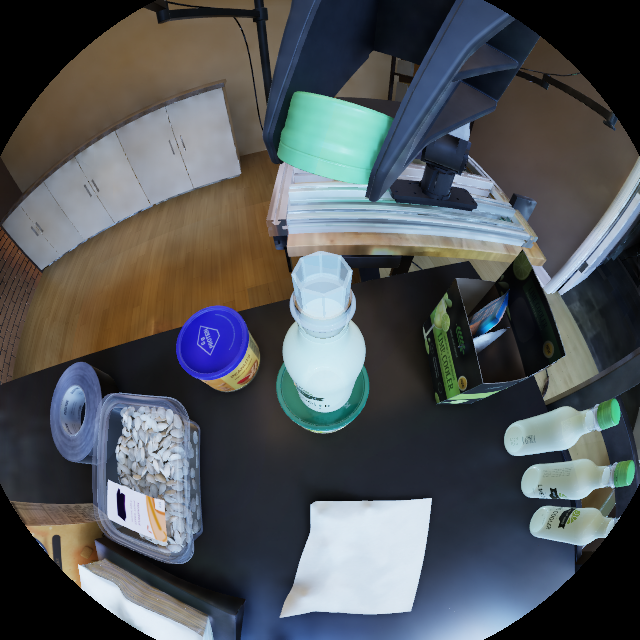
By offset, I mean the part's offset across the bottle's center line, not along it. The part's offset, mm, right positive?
2.3 mm
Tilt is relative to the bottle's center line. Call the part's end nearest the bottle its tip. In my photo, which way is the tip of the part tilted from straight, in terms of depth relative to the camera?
Toward the camera
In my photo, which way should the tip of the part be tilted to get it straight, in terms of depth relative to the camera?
Away from the camera
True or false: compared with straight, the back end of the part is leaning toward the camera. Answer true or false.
false
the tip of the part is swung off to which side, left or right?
left
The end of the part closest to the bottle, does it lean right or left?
It leans left.
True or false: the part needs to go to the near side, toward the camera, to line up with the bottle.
True
